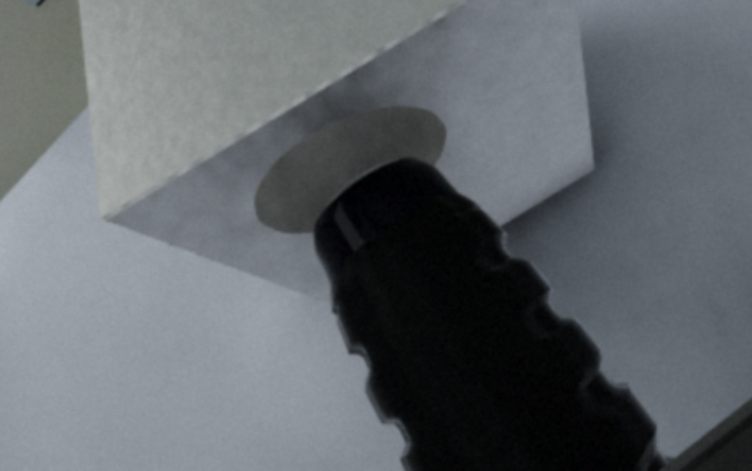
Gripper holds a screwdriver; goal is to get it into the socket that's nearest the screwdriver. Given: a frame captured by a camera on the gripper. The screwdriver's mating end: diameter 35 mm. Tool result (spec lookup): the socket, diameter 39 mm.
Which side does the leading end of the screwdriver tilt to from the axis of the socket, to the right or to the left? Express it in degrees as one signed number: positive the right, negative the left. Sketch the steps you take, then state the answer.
Leading end at [362, 187]
30 mm back along its center line: [455, 329]
If it were straight, that would be at [431, 341]
The difference has a component of 26.4 px to the right
At about 6.11 px/mm, that's 26.4 / 6.11 = 4.3 mm
Its back end leans asin(4.3 / 30) = 8° that way, so its leading end points to the left
Final answer: -8
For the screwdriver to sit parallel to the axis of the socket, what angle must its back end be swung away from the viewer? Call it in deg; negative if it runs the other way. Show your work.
If it were straight, the screwdriver would be seen about 63° from end-on
It's seen about 70° from end-on
Its back end leans 70 - 63 = 7° away from the viewer, so its leading end points toward the viewer
Final answer: -7
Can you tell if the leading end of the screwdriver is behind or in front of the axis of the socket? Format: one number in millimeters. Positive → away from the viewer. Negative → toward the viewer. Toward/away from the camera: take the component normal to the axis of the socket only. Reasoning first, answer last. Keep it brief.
Leading end at [362, 187], socket at [355, 175]
Gap along the axis ≈ 1.3 mm
Pushed straight in, it lands at [360, 182]
Its miss has a component of 8.5 px away from the viewer
Scale that way ≈ 2.44 px/mm
Offset = 8.5 / 2.44 = 3.5 mm
Final answer: 3.5
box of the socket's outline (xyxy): [254, 106, 445, 233]
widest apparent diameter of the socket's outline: 207 px
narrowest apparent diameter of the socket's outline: 100 px
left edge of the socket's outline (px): [259, 221]
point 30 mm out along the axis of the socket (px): [424, 329]
